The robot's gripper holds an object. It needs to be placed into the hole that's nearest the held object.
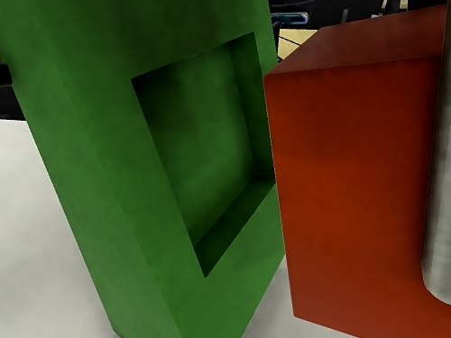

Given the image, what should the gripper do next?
Swing the object's tail end 8° toward the camera, pivoting on its leading end. Move the object 2.4 mm up in the image. Then slide it straight in.
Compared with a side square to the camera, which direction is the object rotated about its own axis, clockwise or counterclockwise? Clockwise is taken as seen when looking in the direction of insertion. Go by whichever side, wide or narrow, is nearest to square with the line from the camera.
Counterclockwise
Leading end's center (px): (307, 155)
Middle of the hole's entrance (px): (231, 144)
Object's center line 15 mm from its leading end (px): (380, 158)
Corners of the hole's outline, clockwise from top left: (130, 78), (253, 31), (281, 175), (204, 279)
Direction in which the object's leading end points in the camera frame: [-0.86, -0.04, 0.52]
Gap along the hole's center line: 22.1 mm
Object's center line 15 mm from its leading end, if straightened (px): (380, 158)
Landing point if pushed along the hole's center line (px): (230, 152)
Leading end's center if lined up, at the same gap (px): (308, 145)
